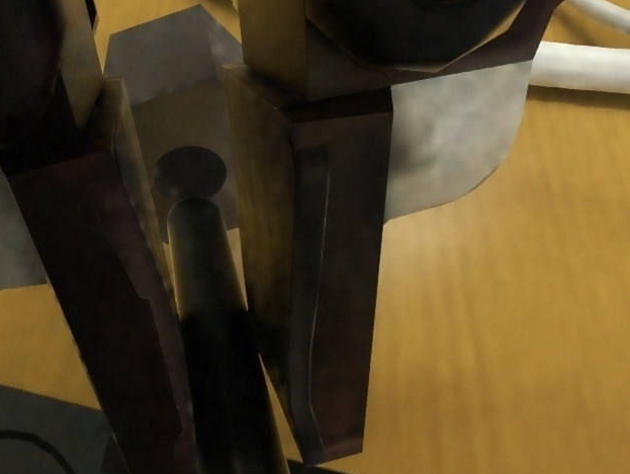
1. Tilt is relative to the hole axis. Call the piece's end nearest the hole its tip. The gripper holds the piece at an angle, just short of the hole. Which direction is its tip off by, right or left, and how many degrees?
Left, 3 degrees
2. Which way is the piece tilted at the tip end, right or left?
Left
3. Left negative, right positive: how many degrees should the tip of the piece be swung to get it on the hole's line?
3°
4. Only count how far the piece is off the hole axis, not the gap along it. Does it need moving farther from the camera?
No.
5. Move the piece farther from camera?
No
